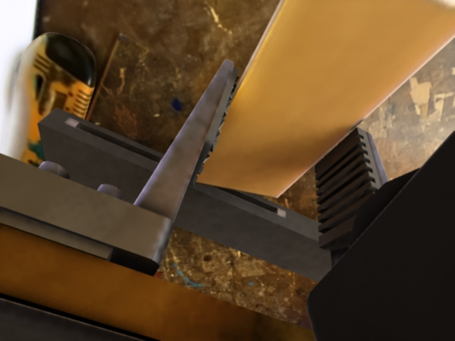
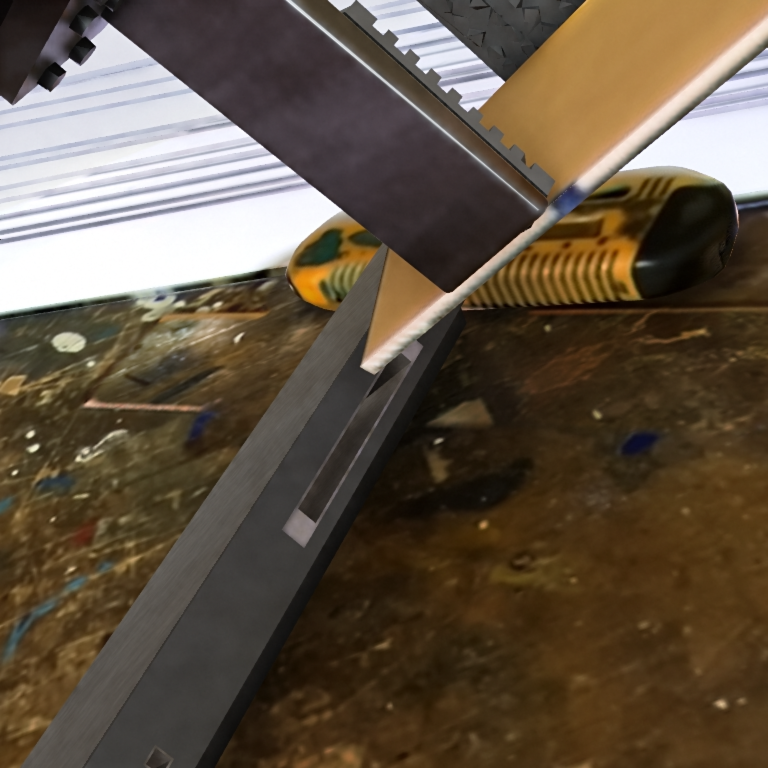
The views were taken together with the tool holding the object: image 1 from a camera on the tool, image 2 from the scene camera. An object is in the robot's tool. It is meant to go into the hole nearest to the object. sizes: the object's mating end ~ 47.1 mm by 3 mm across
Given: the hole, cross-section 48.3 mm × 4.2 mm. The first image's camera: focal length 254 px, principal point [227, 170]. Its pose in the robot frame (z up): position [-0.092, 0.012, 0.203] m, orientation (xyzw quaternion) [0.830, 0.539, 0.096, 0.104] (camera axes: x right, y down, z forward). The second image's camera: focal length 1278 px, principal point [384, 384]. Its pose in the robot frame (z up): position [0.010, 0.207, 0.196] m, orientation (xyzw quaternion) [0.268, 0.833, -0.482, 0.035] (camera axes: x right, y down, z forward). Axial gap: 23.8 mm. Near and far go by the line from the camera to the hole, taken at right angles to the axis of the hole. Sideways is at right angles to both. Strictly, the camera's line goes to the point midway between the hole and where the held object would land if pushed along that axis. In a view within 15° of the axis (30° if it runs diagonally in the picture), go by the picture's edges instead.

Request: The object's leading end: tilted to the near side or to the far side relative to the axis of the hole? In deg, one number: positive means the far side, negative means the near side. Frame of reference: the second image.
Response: 0.6
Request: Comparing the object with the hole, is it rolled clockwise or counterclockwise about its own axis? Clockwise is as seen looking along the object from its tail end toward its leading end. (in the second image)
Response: Counterclockwise
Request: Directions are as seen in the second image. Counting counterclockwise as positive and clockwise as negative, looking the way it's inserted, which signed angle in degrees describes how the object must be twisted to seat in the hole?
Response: -15.4°
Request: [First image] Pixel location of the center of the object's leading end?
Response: [235, 188]
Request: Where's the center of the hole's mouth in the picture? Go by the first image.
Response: [243, 196]
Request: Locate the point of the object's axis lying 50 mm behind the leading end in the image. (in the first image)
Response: [294, 115]
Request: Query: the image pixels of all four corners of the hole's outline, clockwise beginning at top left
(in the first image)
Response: [208, 178], [277, 208], [277, 214], [206, 183]
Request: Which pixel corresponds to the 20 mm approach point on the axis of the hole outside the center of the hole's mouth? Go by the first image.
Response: [258, 178]
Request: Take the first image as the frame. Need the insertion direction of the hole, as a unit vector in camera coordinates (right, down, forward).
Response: [-0.39, 0.58, 0.72]
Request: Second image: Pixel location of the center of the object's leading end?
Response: [388, 275]
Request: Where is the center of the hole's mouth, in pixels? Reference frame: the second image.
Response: [358, 430]
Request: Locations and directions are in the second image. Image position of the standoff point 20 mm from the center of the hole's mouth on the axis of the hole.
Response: [417, 384]
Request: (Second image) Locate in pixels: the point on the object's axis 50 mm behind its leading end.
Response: [560, 116]
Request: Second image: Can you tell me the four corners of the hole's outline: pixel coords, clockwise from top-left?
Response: [396, 348], [411, 361], [315, 523], [298, 508]
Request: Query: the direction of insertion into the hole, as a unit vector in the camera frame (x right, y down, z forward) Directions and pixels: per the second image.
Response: [-0.55, 0.45, 0.70]
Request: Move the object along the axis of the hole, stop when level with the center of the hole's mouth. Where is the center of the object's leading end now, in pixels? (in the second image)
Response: [322, 336]
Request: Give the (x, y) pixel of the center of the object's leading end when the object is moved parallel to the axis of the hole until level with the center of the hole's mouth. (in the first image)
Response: [218, 210]
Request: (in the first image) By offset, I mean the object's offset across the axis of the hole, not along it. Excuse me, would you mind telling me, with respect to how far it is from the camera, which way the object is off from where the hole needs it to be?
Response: Too near the camera
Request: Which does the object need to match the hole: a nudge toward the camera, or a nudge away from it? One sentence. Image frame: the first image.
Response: It needs a nudge away from the camera.
